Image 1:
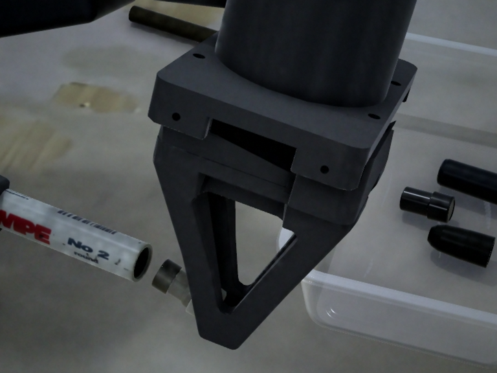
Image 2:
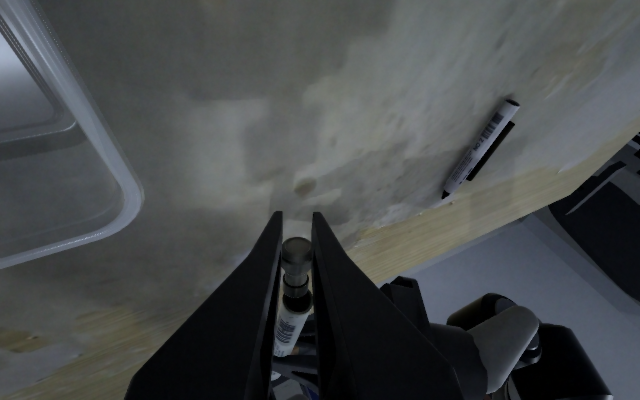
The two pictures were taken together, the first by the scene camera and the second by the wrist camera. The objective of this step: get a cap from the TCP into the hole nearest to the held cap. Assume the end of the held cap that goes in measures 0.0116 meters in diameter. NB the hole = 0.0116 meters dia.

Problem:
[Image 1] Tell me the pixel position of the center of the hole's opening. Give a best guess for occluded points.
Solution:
(142, 263)
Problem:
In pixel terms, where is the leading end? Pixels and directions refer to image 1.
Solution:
(159, 271)
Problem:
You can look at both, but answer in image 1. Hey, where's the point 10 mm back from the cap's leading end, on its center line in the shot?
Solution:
(183, 286)
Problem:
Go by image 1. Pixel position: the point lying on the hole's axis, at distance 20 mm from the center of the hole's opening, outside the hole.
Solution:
(192, 282)
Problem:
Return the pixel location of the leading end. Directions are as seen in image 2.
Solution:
(295, 288)
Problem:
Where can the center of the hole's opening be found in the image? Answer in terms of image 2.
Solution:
(298, 299)
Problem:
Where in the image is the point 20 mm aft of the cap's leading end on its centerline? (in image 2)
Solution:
(297, 254)
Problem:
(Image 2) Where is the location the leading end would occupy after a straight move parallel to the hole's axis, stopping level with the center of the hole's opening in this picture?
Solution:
(293, 294)
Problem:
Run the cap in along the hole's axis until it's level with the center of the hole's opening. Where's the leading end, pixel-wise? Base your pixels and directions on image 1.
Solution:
(144, 266)
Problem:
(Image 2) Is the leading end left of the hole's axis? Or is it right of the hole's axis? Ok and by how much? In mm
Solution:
left, 2.9 mm
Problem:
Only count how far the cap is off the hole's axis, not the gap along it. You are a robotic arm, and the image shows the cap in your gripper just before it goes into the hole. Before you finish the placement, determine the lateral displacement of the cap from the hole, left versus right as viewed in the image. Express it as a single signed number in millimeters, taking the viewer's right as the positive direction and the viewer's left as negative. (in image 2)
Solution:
-2.9 mm
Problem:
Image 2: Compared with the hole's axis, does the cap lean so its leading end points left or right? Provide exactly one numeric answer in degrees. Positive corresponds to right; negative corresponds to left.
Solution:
11
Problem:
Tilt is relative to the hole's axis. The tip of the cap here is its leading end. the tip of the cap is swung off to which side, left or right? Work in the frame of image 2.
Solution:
right
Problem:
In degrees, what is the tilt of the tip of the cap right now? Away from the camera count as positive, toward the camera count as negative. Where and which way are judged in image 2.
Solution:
-13°
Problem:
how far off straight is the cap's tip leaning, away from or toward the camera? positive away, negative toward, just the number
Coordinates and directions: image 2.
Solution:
-13°
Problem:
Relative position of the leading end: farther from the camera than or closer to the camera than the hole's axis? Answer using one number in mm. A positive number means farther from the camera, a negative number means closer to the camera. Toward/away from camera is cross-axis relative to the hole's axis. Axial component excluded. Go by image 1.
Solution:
3.1
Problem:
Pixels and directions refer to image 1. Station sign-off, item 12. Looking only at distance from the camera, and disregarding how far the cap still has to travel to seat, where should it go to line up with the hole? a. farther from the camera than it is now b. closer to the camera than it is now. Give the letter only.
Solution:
b
